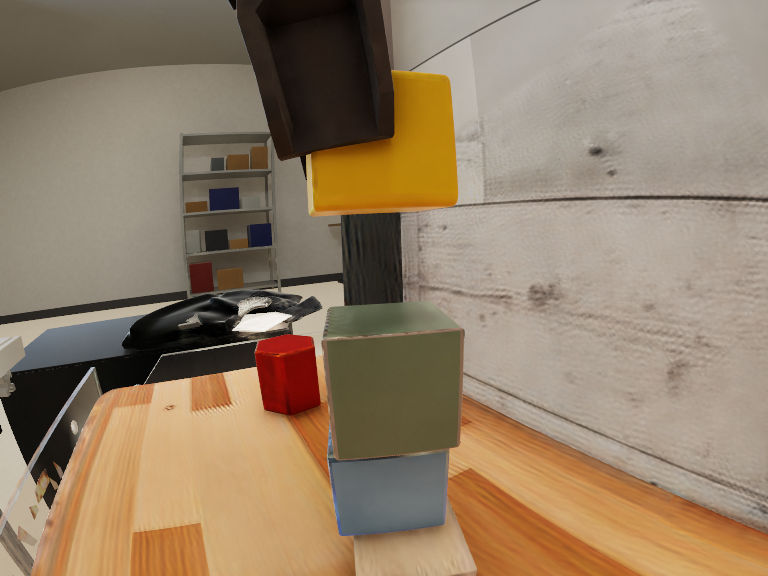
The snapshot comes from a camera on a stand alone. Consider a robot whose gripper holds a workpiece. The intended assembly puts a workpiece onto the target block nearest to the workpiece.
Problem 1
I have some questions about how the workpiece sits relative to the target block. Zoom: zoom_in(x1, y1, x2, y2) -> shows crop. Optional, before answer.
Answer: zoom_in(250, 70, 550, 370)
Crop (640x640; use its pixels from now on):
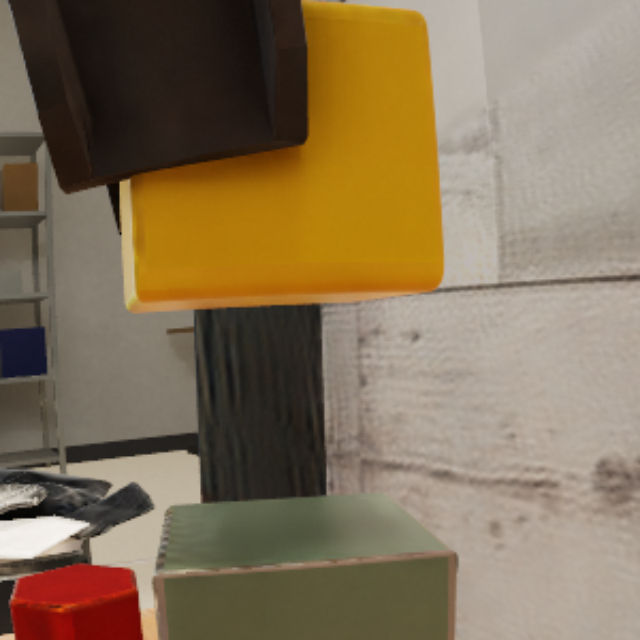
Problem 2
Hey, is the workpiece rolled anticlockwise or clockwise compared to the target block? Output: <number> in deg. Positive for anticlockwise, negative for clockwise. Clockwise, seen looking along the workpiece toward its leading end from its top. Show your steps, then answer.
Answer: Across its leading end, its midline runs from [129, 309] to [394, 297]
Matched to the target block, that would run from [129, 310] to [399, 296]
So it's rolled about 7° anticlockwise
So: +7
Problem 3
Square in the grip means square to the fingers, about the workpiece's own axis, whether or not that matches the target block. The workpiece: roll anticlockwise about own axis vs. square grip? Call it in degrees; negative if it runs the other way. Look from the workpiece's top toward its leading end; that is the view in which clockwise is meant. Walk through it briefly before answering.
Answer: Across its leading end, its midline runs from [129, 309] to [394, 297]
Square in the fingers, that would run from [130, 310] to [400, 296]
So it's rolled about 9° anticlockwise
So: +9
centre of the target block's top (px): [291, 524]
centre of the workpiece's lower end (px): [266, 301]
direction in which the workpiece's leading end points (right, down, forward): [0.05, 0.98, 0.17]
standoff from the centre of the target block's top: 24.6 mm
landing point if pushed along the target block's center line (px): [276, 526]
